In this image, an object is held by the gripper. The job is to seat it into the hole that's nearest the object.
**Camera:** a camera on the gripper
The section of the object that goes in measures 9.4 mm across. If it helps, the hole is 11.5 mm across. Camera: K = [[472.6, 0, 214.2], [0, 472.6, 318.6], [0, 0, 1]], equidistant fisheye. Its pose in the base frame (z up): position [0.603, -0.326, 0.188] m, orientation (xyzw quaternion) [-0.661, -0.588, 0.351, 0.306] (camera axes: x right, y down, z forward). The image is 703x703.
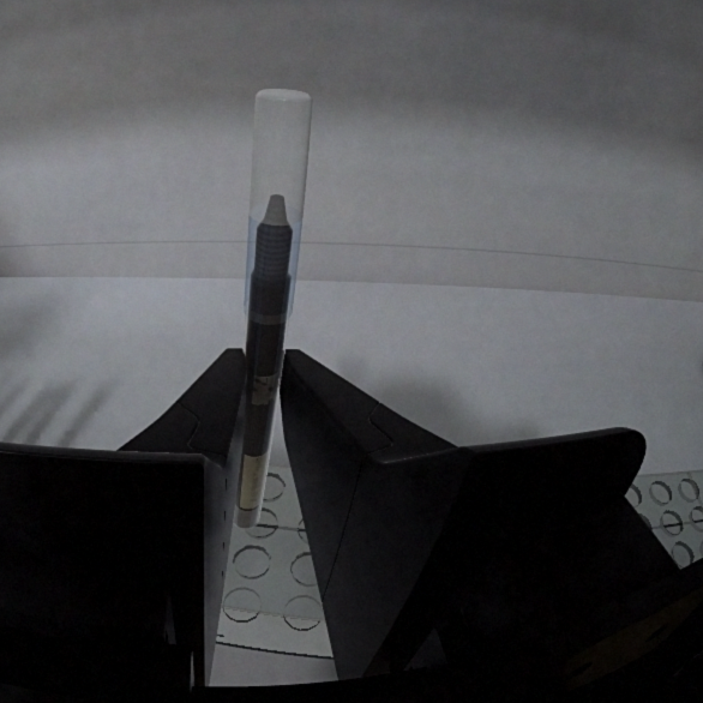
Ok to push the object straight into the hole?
No. Tilt the object's top 6° to the left, pivoting on its bottom. Shift the object 5.0 mm to the right and 1.1 mm nearer to the camera. Then guide it straight in.
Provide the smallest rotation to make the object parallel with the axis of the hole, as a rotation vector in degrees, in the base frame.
[6, -2, 0]
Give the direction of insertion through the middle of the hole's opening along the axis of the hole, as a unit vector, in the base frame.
[0.00, 0.00, -1.00]
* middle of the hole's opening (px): (260, 521)
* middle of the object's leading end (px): (245, 517)
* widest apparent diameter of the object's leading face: 28 px
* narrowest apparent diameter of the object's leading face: 23 px
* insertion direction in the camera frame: [0.10, 0.82, 0.57]
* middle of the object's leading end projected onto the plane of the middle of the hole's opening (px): (245, 520)
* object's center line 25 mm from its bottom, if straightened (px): (240, 475)
